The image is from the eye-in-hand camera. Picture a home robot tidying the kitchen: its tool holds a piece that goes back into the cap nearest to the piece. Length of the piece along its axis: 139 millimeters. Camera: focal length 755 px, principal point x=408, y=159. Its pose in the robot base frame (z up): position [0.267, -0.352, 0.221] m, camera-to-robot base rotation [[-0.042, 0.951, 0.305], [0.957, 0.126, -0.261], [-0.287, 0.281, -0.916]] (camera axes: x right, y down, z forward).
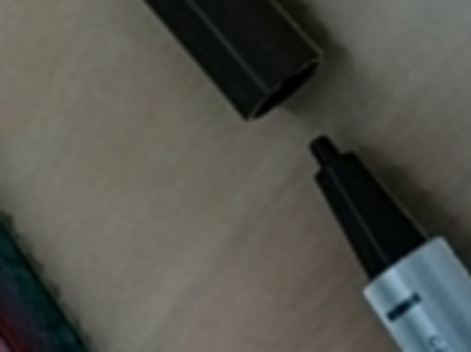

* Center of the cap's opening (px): x=286, y=90
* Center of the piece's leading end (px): x=317, y=140
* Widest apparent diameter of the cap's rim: 87 px
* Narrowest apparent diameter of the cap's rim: 13 px
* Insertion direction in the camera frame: [-0.66, -0.75, -0.03]
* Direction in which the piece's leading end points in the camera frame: [-0.57, -0.80, 0.18]
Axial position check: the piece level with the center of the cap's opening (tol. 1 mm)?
No
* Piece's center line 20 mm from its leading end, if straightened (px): x=396, y=230
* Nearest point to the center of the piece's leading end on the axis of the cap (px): x=324, y=132
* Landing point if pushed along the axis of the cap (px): x=280, y=98
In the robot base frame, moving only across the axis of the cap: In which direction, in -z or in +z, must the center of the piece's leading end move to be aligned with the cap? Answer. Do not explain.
+z
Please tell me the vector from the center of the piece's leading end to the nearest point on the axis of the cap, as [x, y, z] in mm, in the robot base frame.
[-2.1, 2.0, 1.8]
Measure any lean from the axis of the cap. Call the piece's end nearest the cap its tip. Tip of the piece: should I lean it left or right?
Left.
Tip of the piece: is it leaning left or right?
Right.
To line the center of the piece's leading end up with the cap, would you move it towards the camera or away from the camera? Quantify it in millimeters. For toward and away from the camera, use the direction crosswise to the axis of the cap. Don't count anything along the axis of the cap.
Can't tell exactly from this view: probably between 6.0 mm towards and 7.0 mm away. I'd look again from closer, or from another side.
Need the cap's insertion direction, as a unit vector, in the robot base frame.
[-0.69, -0.72, 0.00]
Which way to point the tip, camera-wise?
Toward the camera.
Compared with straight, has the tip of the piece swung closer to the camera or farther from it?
farther
